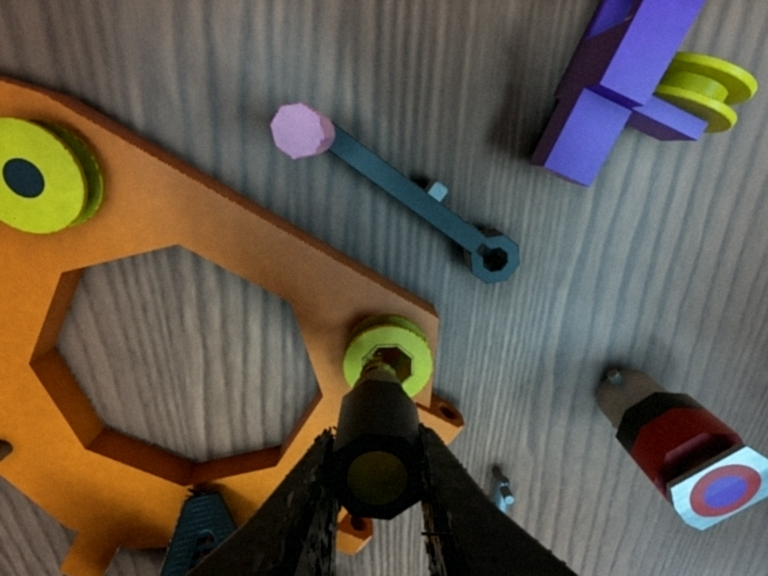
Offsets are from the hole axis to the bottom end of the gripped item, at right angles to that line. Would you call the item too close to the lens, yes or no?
Yes
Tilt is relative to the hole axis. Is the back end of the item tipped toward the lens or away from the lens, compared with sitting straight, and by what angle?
Toward the lens, 9°
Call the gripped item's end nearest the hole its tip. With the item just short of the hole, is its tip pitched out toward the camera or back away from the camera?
Back away from the camera
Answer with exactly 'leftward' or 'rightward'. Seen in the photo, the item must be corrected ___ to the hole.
rightward
